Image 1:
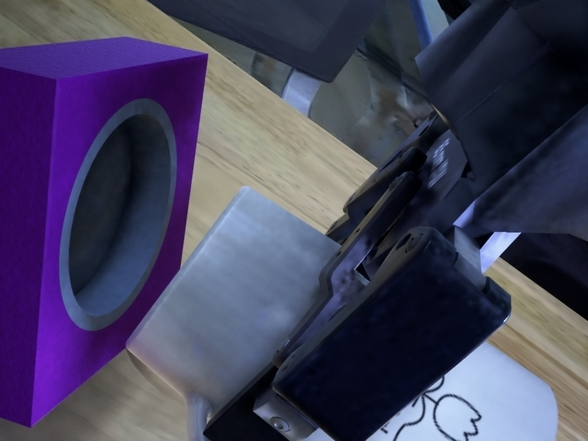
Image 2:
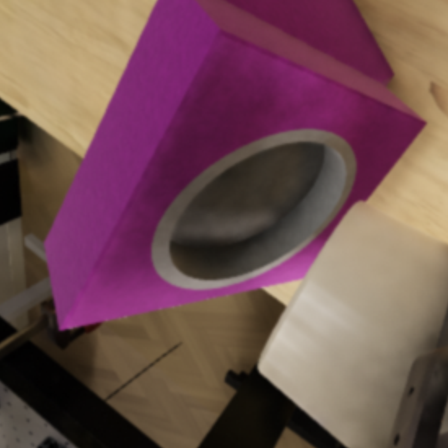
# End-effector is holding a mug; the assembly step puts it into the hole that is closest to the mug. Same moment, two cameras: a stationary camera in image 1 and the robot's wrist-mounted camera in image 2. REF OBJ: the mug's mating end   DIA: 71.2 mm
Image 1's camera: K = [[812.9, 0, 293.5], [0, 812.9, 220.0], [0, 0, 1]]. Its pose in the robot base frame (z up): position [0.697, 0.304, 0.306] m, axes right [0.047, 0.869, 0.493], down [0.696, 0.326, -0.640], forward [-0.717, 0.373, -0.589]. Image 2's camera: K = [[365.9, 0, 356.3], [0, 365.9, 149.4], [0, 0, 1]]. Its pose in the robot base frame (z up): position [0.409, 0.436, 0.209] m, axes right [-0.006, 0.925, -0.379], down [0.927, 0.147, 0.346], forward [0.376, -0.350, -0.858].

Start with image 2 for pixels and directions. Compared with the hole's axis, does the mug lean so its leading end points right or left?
left
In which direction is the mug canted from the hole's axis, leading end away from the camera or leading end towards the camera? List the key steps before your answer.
If it were straight, the mug would be seen about 69° from end-on
It's seen about 86° from end-on
Its tail end leans 86 - 69 = 17° away from the camera, so its leading end points towards the camera
Answer: towards
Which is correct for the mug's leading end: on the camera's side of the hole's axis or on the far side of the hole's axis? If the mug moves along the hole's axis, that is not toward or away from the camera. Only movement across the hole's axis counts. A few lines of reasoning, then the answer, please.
Image 2: leading end at x=312, y=277, hole at x=269, y=215
Image 1: leading end at x=184, y=263, hole at x=125, y=215
Let g be the gap along the axis, d the offset away from image 2's camera, and s the offset to the right in image 2
s ≈ 1.1 mm
In image 2 it looks 28.4 mm out along the axis: 0.85 g + 0.53 d = 28.4
In image 1 it looks 10.6 mm across the axis (down is positive): 0.95 d + 0.3 s = 10.6
Solving: g = 26.7 mm, d = 10.8 mm
Answer: far side
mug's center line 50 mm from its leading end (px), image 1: x=301, y=349
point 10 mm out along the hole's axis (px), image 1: x=150, y=222
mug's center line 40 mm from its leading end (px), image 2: x=405, y=337
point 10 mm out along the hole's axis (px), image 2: x=281, y=234
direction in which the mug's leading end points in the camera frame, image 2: [-0.86, -0.50, 0.14]
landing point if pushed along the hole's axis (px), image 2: x=279, y=225
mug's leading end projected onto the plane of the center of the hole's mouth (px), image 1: x=114, y=244
